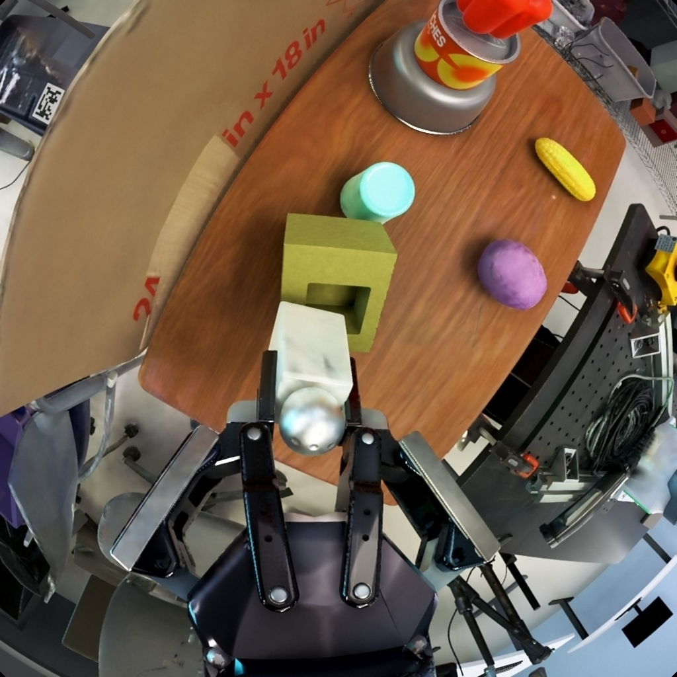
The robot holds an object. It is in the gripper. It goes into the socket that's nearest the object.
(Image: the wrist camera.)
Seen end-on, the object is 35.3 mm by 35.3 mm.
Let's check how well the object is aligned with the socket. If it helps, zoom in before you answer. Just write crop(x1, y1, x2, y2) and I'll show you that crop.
crop(190, 200, 480, 490)
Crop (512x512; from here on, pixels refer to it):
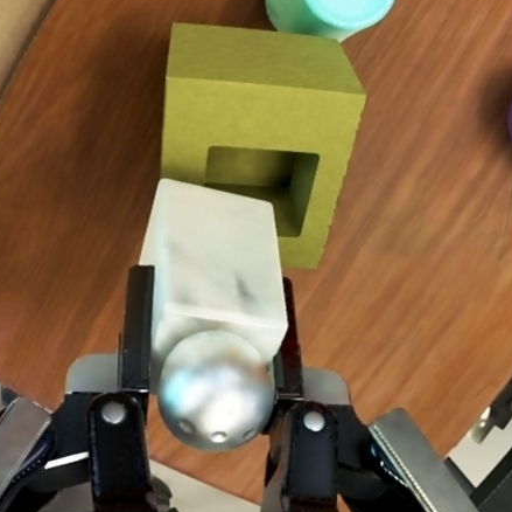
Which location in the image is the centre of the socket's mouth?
[257, 194]
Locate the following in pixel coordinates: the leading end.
[202, 238]
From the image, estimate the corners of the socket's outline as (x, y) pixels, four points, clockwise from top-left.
[208, 145], [320, 153], [300, 237], [199, 232]
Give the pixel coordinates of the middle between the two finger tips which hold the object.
[206, 291]
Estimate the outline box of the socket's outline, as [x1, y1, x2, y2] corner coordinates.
[199, 145, 320, 237]
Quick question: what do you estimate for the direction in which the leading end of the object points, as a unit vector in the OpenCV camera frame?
[-0.12, -0.52, 0.85]
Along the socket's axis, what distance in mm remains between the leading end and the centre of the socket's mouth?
17.8 mm
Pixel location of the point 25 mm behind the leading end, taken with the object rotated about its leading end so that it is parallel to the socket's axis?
[204, 297]
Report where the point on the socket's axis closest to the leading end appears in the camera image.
[262, 229]
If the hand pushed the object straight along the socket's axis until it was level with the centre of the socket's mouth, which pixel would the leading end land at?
[201, 203]
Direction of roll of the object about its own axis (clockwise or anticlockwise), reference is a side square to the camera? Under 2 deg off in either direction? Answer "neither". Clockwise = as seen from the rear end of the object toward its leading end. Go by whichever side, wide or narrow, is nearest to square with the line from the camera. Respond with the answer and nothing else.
Clockwise
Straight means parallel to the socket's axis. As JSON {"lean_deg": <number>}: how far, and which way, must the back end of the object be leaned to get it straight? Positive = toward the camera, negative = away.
{"lean_deg": -11}
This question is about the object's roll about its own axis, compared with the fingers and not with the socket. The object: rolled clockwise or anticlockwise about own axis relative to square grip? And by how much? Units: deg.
Clockwise, 9 deg
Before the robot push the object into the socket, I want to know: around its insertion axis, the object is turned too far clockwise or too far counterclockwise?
Too far clockwise
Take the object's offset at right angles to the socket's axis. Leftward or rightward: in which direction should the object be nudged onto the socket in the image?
Rightward
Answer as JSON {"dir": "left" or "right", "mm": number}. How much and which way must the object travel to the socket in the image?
{"dir": "right", "mm": 18.7}
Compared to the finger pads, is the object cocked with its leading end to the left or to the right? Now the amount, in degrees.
0 deg
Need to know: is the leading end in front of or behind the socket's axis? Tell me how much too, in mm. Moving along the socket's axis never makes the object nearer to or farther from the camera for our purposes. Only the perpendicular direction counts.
Behind, 1.7 mm
